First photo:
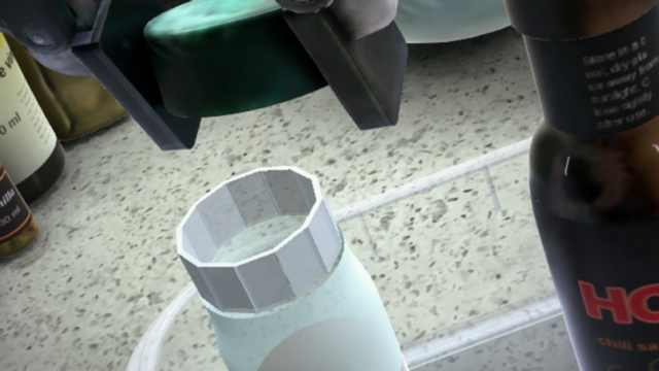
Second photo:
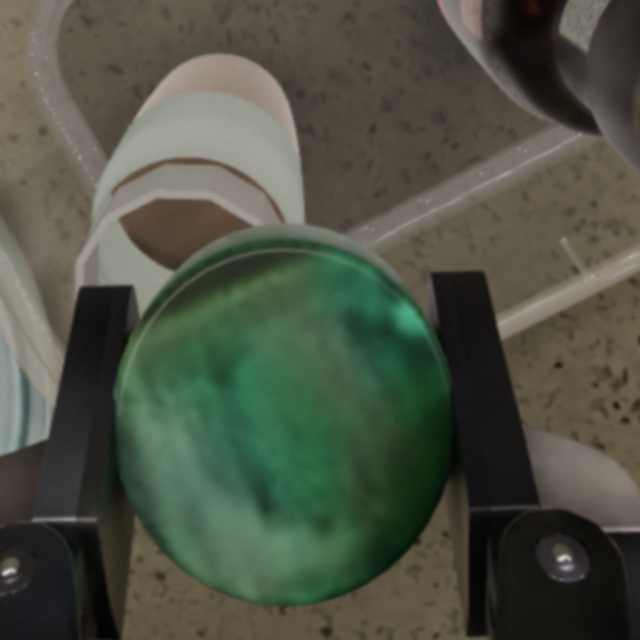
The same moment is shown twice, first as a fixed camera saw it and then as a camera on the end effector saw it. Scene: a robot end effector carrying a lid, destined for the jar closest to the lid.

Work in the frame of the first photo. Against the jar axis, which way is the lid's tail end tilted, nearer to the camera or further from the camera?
further
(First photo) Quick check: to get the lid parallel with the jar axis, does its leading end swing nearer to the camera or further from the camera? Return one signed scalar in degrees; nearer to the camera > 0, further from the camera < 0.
-13
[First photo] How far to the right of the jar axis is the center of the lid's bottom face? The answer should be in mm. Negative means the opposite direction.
15.1
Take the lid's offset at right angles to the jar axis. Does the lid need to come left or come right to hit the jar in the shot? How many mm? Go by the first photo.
Left, 15.1 mm
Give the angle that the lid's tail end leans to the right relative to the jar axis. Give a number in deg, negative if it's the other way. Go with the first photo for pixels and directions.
8
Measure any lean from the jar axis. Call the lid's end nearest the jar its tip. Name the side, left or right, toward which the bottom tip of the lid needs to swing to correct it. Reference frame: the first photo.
right
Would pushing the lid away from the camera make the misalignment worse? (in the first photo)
No
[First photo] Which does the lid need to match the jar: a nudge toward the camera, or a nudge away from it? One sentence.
It needs a nudge away from the camera.
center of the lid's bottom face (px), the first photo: (264, 82)
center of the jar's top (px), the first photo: (247, 214)
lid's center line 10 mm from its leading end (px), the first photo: (251, 35)
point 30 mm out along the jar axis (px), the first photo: (196, 107)
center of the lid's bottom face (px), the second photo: (285, 383)
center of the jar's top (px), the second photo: (182, 293)
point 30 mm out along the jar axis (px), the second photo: (159, 384)
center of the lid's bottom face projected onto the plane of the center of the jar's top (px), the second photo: (286, 283)
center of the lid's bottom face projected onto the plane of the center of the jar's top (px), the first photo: (317, 204)
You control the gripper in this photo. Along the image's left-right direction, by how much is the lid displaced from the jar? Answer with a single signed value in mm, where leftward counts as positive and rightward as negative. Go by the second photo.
-16.8 mm
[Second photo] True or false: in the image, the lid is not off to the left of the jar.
True
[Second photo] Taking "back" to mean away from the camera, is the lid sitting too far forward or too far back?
too far forward
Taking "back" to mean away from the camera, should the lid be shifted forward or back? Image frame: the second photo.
back
